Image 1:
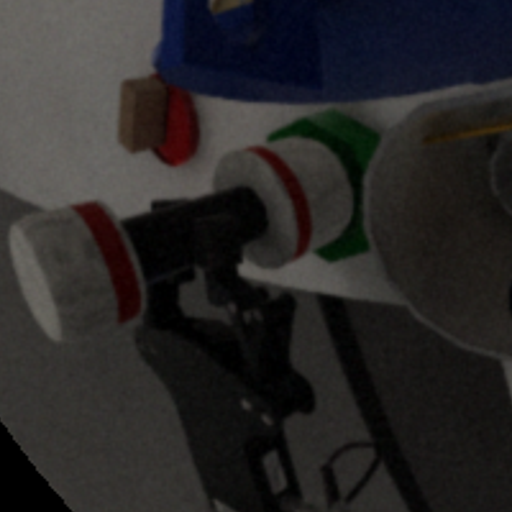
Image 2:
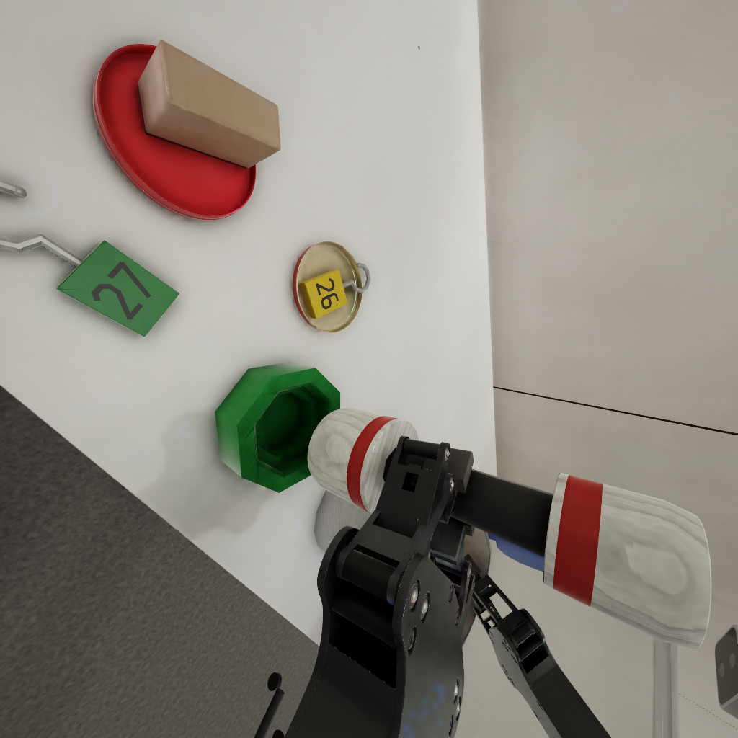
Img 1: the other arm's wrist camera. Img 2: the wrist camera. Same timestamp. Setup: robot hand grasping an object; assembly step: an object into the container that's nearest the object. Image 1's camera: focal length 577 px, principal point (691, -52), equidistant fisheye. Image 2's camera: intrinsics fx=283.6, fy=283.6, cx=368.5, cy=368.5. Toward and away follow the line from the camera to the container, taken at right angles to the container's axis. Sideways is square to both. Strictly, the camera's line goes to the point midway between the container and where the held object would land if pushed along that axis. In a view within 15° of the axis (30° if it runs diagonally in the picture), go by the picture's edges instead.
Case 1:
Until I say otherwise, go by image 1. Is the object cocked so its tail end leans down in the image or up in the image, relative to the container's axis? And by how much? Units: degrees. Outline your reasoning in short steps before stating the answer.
Leading end at (315, 187)
50 mm back along its center line: (243, 213)
If it were straight, that would be at (249, 220)
The difference has a component of 8.1 px up in the image
At about 2.46 px/mm, that's 8.1 / 2.46 = 3.3 mm
Its tail end leans asin(3.3 / 50) = 4° that way, so its leading end points down in the image
So: up, 4°

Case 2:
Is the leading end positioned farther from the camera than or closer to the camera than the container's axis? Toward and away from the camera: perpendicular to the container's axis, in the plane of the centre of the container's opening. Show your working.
Image 1: leading end at (315, 187), container at (315, 192)
Image 2: leading end at (337, 445), container at (298, 429)
Let g be the gap along the axis, d the offset away from image 1's camera, and s the offset downward in image 1
s ≈ -2.3 mm
In image 1 it looks -1.3 mm out along the axis: 0.68 g + 0.73 d = -1.3
In image 2 it looks 27.4 mm out along the axis: 0.67 g - 0.74 d - 0.03 s = 27.4
Solving: g = 19.1 mm, d = -19.6 mm
So: closer

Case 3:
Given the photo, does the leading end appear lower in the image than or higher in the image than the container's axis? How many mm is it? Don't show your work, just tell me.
higher, 2.3 mm

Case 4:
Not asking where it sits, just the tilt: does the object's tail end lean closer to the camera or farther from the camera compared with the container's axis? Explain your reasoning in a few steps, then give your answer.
If it were straight, the object would be seen about 43° from end-on
It's seen about 45° from end-on
Its tail end leans 45 - 43 = 2° farther from the camera, so its leading end points closer to the camera
So: farther

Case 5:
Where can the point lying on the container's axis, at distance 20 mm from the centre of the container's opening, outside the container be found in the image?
(293, 204)

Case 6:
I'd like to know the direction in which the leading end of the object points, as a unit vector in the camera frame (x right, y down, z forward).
[0.07, 0.11, 0.99]

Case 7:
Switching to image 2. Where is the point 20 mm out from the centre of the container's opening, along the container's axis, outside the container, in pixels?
(318, 439)

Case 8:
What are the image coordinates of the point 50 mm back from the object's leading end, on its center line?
(401, 469)

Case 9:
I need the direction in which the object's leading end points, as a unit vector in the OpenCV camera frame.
[-0.77, -0.09, 0.63]

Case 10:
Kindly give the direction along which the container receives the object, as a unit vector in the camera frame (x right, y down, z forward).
[-0.76, -0.16, 0.63]

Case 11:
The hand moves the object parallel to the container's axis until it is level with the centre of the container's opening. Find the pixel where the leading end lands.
(318, 436)

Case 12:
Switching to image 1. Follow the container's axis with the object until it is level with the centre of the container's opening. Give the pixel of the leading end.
(336, 176)
